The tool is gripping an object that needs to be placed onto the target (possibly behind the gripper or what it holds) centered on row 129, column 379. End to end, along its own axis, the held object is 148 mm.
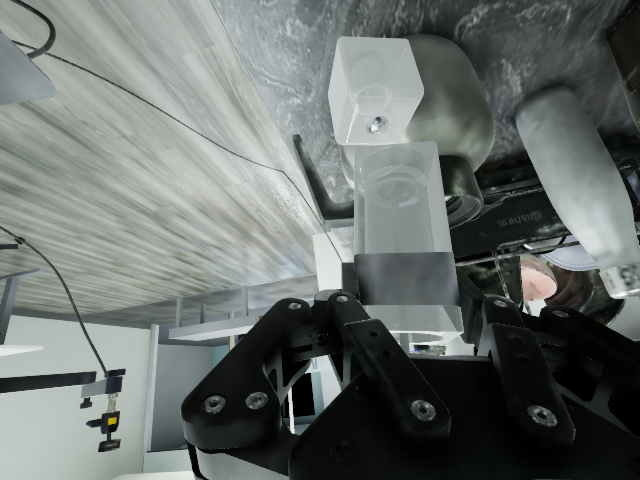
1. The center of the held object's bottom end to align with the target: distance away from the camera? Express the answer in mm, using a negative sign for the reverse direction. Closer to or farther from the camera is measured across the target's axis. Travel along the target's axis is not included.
-13.0
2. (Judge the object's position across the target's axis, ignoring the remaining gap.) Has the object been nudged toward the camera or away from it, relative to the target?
Away from it
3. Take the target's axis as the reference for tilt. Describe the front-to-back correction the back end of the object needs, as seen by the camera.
Leaning away from the camera
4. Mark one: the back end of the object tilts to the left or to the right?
left
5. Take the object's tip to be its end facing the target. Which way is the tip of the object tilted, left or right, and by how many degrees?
Right, 8 degrees
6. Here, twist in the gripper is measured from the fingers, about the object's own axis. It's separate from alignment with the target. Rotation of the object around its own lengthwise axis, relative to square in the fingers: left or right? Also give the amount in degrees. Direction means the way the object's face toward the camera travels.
7 deg left
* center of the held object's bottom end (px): (392, 168)
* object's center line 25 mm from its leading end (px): (395, 202)
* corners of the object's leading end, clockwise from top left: (353, 146), (437, 139), (426, 187), (358, 191)
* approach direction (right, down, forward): [-0.12, -0.92, 0.37]
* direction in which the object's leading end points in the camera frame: [0.04, -0.91, 0.42]
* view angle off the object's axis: 53 deg
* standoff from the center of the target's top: 22.4 mm
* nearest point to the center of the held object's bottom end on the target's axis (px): (386, 158)
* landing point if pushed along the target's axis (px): (386, 140)
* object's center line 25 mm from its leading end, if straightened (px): (401, 202)
